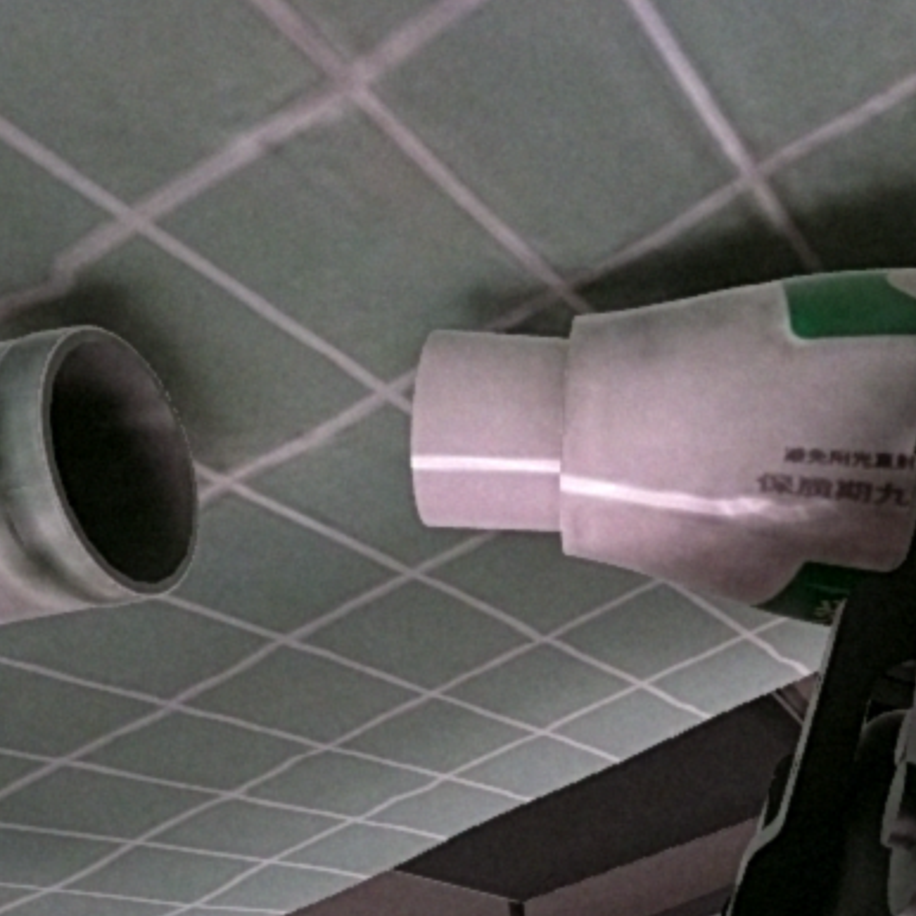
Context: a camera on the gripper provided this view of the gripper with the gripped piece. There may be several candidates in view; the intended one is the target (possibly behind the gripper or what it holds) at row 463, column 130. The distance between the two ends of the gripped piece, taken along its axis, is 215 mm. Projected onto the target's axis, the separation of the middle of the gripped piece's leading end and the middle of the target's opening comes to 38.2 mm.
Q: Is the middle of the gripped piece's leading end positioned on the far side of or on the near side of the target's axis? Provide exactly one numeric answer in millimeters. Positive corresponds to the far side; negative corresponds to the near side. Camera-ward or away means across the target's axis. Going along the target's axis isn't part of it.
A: 9.4

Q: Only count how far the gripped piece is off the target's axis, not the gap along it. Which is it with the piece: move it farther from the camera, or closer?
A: Move it closer to the camera, 9.4 mm.

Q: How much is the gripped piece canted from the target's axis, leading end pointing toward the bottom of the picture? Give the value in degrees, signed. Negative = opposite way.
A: -14

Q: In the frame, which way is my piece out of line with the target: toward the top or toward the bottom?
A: bottom

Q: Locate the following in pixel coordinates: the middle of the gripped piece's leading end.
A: [434, 428]

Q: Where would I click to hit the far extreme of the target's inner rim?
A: [186, 454]

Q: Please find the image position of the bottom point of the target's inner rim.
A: [162, 581]

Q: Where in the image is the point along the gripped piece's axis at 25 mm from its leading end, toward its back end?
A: [600, 437]

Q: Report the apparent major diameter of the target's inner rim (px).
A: 252 px

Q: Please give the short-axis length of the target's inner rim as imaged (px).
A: 127 px

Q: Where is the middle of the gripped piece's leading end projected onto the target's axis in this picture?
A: [417, 412]

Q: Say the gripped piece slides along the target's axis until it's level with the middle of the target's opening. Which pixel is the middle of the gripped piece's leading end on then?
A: [168, 475]

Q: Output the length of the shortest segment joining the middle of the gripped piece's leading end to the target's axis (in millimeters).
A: 9.8 mm
